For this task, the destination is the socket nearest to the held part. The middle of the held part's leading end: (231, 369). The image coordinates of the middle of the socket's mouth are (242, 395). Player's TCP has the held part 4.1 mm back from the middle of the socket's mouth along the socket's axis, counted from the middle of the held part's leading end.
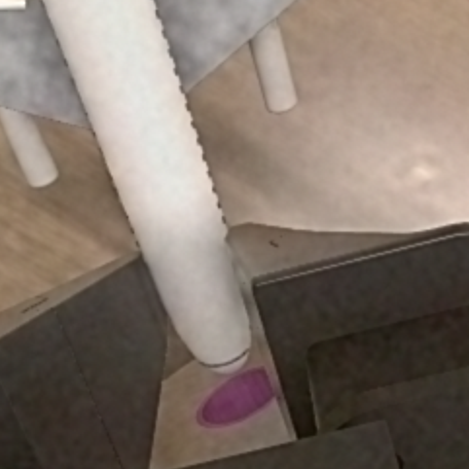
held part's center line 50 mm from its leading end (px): (150, 151)
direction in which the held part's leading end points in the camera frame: [0.25, 0.77, 0.58]
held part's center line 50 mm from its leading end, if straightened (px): (108, 142)
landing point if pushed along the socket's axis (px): (240, 386)
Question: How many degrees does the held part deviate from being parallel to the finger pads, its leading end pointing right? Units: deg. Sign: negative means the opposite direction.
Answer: 1
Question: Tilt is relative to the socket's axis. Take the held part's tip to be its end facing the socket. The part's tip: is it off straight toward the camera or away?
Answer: Away, by 17°.
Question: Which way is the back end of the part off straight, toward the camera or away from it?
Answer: Toward the camera, by 17°.
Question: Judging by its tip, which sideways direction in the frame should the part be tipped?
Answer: Right
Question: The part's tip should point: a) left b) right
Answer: b
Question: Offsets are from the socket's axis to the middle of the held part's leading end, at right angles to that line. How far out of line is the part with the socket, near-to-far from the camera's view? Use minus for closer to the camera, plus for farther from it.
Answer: +4 mm
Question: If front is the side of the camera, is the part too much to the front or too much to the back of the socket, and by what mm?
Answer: Too much to the back, 4 mm.
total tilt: 18°
